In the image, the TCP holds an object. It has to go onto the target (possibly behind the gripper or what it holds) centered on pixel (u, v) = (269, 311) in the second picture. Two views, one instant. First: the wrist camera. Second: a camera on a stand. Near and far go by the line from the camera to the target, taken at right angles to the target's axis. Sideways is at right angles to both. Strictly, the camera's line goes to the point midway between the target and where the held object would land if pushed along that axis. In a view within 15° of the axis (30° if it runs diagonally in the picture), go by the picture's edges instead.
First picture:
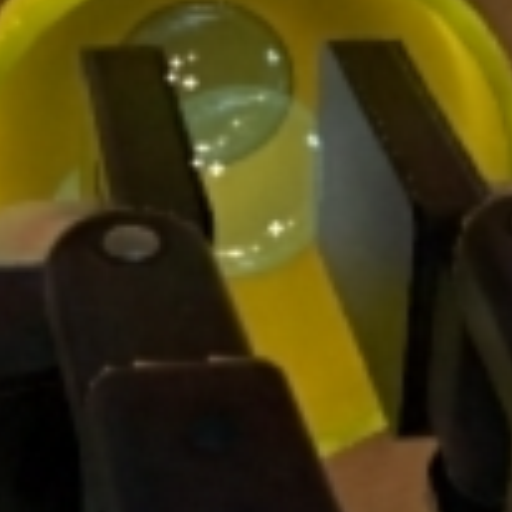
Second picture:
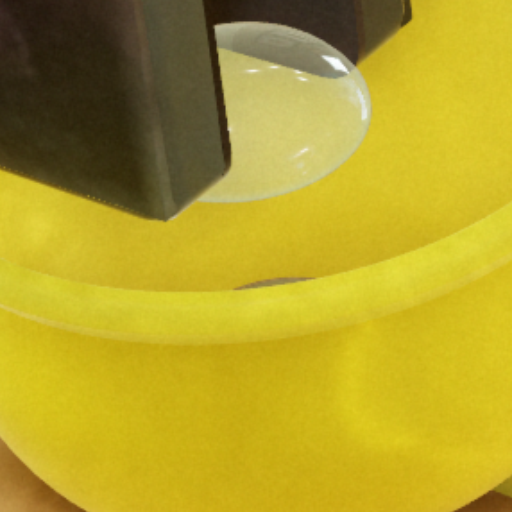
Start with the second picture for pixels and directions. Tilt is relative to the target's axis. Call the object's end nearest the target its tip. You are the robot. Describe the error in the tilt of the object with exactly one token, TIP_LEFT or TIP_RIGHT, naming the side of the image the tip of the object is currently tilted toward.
TIP_LEFT
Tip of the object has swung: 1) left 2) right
1
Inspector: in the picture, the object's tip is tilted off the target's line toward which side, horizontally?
Left
